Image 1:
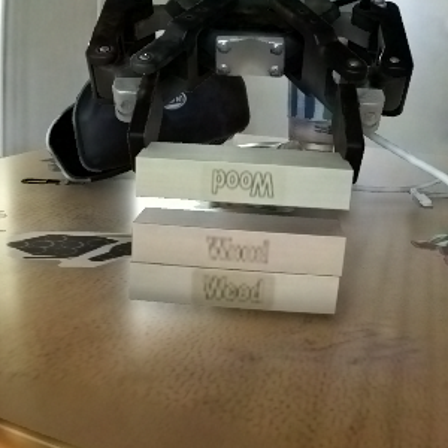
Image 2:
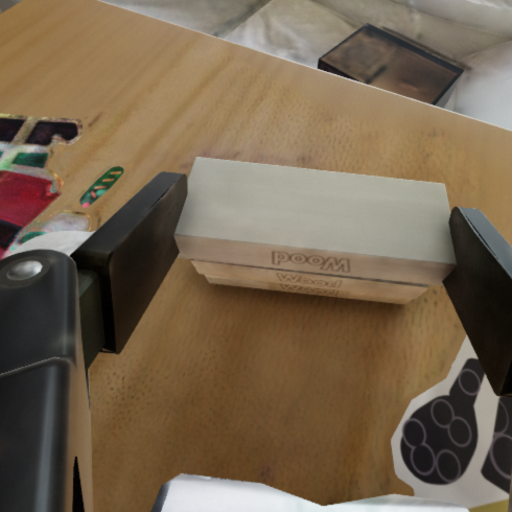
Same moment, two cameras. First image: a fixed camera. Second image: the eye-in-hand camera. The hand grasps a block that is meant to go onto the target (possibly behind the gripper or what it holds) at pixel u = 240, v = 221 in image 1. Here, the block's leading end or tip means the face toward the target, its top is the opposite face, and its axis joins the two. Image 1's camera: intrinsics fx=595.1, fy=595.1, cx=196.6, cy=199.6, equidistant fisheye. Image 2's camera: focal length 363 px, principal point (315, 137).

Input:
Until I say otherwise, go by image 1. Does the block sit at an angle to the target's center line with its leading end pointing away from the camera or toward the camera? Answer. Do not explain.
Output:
away
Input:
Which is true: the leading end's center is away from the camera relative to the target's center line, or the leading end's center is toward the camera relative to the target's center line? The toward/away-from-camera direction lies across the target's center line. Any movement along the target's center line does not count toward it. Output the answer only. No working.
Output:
away
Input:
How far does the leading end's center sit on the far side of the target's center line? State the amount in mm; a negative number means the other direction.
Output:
2.3
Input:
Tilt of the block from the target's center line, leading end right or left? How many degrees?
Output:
0°
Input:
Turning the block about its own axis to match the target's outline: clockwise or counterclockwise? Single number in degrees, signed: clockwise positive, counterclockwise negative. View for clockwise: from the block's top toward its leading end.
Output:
1
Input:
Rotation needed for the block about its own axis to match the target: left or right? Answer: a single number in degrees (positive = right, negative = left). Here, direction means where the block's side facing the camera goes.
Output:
-1
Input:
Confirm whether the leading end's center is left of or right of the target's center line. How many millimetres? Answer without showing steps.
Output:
right, 0.4 mm
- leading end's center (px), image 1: (243, 192)
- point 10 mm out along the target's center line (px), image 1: (241, 194)
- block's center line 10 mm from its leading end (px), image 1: (244, 166)
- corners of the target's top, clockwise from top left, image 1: (144, 206), (339, 219), (347, 237), (131, 222)
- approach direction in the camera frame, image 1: [-0.04, 0.97, 0.23]
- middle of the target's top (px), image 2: (313, 236)
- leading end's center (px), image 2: (313, 231)
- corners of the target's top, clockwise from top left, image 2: (209, 190), (423, 215), (431, 289), (188, 260)
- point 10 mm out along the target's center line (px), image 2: (315, 224)
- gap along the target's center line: 10.0 mm
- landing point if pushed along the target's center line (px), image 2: (311, 243)
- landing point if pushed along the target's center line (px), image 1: (241, 219)
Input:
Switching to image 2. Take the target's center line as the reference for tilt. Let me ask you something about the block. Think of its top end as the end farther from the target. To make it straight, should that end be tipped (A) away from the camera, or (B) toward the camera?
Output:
B
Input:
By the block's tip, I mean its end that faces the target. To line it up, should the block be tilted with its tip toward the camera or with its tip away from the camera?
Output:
Tilt it 5° with its tip away from the camera.
